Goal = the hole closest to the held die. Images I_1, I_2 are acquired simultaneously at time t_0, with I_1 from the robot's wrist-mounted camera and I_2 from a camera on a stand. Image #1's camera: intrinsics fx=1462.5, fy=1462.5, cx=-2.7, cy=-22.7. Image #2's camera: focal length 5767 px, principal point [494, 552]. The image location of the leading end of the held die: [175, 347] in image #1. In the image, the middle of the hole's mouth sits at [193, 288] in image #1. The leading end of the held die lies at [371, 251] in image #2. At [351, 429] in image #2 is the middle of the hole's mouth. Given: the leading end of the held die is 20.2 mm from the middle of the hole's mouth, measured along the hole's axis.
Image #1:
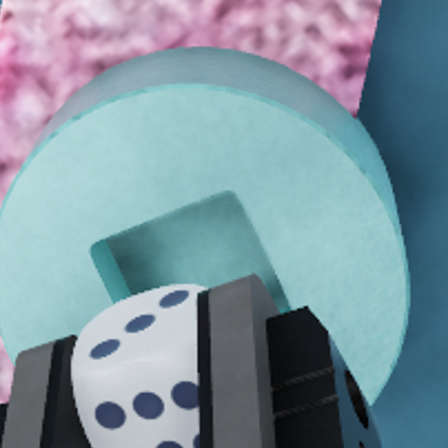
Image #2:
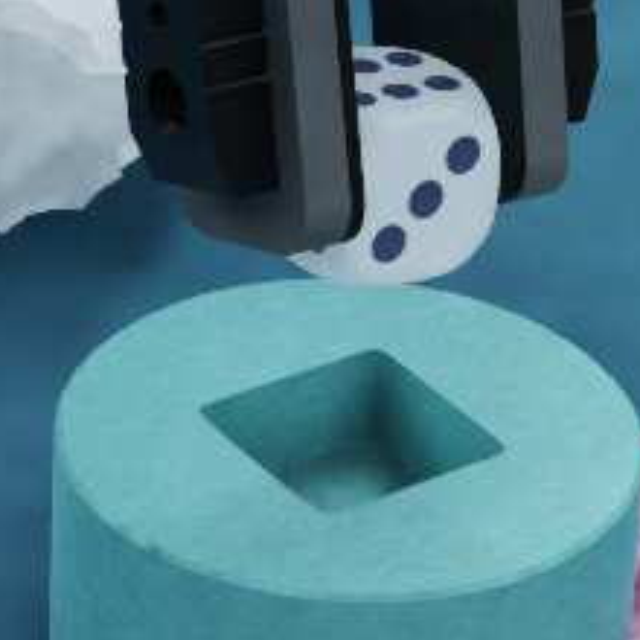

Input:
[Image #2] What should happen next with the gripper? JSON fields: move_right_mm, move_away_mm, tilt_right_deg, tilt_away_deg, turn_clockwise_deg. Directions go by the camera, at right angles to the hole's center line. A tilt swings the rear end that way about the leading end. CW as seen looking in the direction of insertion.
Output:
{"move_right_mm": -0.9, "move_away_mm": 0.0, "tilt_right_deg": 1, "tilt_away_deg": -6, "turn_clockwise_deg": -3}

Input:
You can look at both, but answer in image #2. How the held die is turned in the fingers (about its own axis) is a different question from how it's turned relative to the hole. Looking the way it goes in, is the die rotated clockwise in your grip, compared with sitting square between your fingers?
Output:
Yes

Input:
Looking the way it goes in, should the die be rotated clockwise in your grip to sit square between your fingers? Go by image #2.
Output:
No
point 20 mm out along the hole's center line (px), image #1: [182, 349]
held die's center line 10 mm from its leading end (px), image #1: [167, 391]
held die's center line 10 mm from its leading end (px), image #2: [375, 155]
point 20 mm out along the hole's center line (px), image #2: [361, 253]
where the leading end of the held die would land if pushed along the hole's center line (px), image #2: [360, 430]
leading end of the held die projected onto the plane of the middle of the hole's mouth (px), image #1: [186, 286]

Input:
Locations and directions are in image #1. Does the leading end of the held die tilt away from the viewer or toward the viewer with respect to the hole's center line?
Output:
toward

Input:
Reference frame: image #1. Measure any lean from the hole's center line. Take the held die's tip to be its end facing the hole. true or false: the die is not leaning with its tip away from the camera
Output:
true
